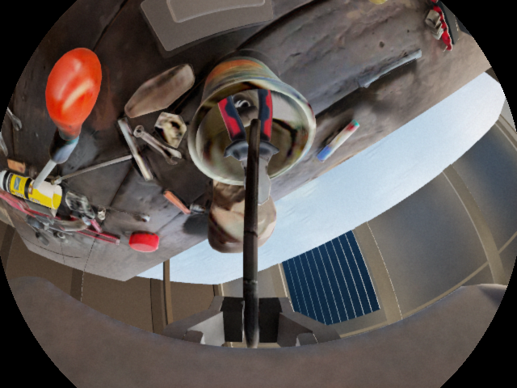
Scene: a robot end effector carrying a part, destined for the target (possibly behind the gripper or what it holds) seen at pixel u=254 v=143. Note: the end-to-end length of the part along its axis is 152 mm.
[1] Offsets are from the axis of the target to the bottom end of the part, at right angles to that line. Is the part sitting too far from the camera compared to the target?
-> No
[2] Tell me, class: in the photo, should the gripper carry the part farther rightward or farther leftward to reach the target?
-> It should carry it farther leftward.
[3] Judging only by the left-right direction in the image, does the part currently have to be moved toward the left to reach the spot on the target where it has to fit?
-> Yes
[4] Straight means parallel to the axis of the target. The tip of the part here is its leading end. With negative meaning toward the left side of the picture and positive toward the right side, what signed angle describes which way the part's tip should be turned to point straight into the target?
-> -13.9°
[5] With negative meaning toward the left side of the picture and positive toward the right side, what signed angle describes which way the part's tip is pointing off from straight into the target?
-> +13.9°
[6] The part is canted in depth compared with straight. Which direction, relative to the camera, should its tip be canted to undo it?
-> Away from the camera
